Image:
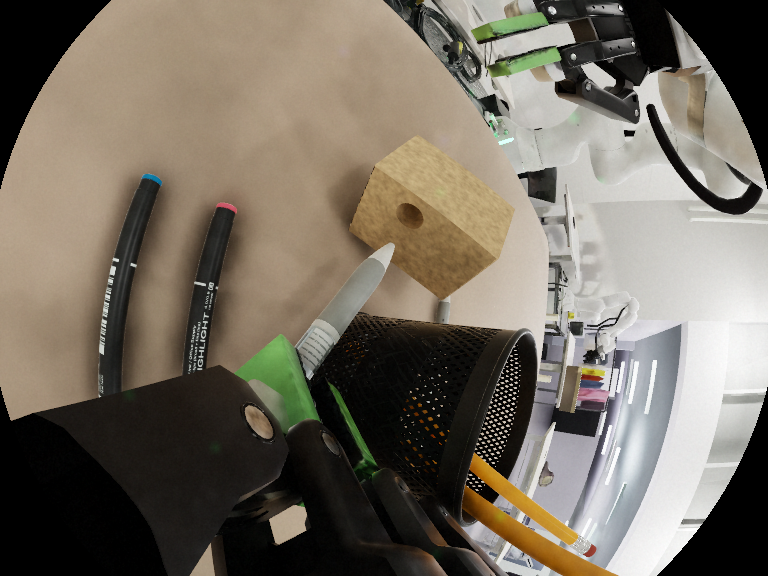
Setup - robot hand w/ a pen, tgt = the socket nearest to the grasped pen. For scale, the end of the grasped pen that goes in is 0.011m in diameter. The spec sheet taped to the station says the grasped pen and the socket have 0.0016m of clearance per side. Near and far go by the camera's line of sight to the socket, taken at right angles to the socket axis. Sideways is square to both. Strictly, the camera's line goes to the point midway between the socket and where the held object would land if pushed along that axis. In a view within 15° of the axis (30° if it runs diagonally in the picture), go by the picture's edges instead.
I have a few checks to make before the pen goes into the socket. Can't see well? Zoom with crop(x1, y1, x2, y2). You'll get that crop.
crop(300, 200, 430, 330)
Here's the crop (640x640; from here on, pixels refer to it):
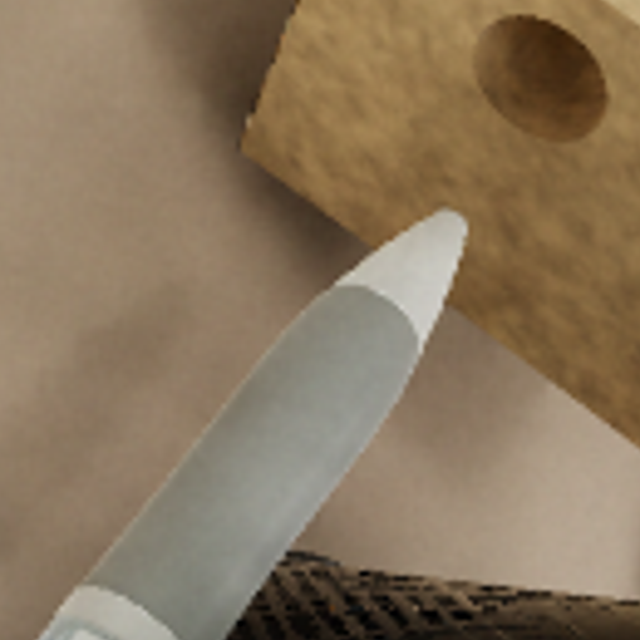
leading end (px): x=452, y=223
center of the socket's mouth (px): x=539, y=79
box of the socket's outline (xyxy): [473, 14, 608, 141]
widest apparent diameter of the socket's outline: 151 px
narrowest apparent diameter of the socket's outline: 108 px
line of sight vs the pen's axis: 46 deg
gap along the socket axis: 14.3 mm
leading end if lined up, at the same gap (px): x=467, y=166
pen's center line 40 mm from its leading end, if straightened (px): x=197, y=545
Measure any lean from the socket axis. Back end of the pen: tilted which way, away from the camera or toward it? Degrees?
Toward the camera, 5°
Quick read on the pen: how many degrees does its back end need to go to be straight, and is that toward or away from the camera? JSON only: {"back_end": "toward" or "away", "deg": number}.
{"back_end": "away", "deg": 5}
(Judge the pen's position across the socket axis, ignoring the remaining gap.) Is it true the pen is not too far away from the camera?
No
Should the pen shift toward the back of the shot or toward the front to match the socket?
Toward the front
